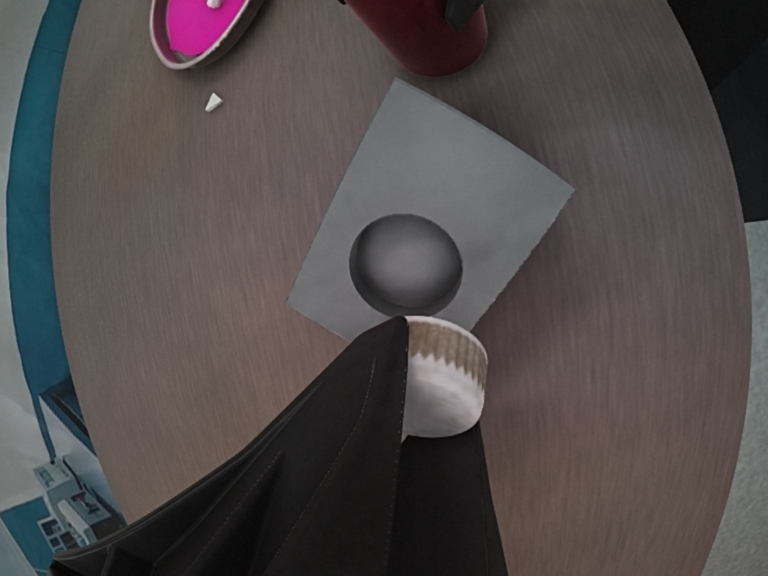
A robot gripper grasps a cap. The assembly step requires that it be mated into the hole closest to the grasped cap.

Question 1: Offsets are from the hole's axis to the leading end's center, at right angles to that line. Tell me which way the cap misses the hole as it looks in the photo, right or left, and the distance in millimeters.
Right, 12.2 millimeters

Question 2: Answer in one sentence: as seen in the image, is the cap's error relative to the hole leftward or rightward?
Its error is rightward.

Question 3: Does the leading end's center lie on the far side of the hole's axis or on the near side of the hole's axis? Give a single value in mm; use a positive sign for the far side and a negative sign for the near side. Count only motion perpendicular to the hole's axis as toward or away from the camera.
6.7

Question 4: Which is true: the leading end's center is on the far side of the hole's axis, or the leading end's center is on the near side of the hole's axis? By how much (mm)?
far side, 6.7 mm

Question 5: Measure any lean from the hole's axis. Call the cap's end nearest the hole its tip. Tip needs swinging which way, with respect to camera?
Away from the camera.

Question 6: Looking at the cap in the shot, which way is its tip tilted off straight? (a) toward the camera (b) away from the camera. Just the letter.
a

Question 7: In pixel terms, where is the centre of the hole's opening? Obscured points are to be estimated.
(404, 270)

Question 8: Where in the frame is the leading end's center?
(425, 357)

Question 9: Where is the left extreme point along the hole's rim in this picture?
(349, 254)

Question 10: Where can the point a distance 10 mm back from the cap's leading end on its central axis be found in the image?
(418, 392)

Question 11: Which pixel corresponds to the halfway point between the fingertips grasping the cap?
(422, 369)

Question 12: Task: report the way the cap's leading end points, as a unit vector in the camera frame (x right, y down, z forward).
[0.23, -0.67, 0.70]

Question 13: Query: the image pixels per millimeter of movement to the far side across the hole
2.9

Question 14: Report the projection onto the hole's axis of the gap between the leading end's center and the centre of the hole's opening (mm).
31.1 mm

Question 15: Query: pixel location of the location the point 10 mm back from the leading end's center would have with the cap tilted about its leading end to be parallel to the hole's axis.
(420, 384)

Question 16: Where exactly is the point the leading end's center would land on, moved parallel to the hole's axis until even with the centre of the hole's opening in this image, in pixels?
(436, 299)

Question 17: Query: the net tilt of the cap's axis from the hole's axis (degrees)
17 degrees

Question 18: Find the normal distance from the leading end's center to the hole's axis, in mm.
13.9 mm
